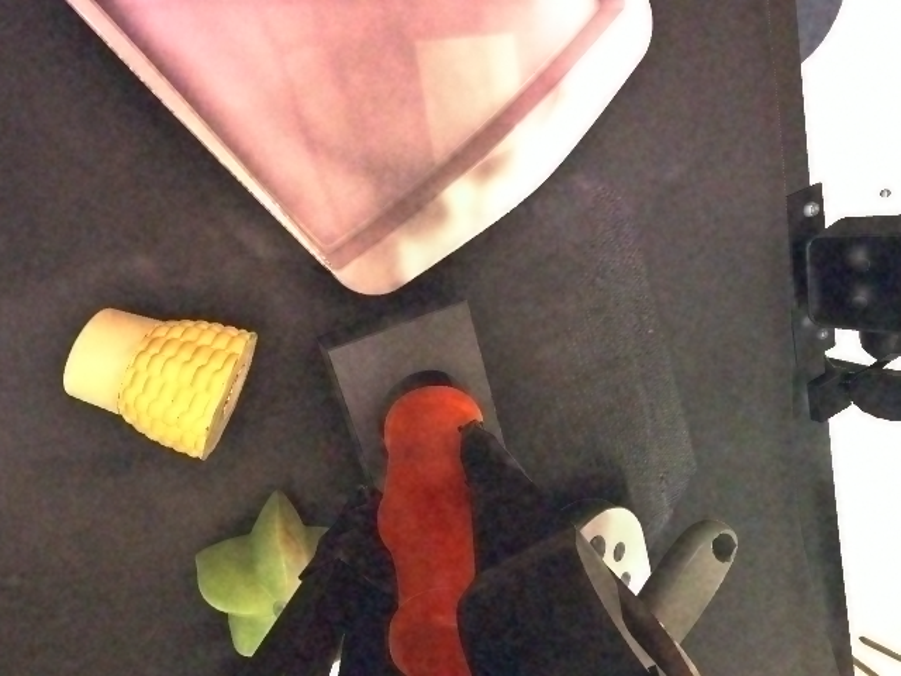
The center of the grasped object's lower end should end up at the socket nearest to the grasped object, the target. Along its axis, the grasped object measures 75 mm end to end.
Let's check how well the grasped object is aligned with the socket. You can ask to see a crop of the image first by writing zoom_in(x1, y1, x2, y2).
zoom_in(250, 240, 660, 650)
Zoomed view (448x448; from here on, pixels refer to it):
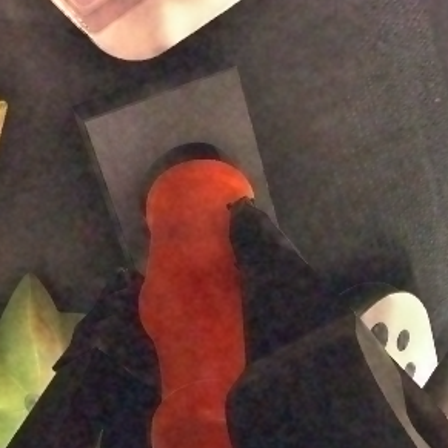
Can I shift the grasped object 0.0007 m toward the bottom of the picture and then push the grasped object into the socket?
No. Swing the grasped object's rear end 17.7° to the right and 15.1° toward the top of the picture, pivoting on its leading end. Then make that move, and slide it straight in.
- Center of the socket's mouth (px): (190,192)
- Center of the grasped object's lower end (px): (200,200)
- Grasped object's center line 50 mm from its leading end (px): (206,340)
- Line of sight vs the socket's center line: 26.7°
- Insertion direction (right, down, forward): [-0.37, -0.18, 0.91]
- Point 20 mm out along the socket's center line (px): (214,215)
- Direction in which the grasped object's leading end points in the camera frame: [-0.05, -0.45, 0.89]
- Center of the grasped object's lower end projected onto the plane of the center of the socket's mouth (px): (190,190)
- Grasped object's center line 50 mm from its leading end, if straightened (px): (282,278)
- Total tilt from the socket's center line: 23.7°
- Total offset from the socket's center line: 0.0007 m
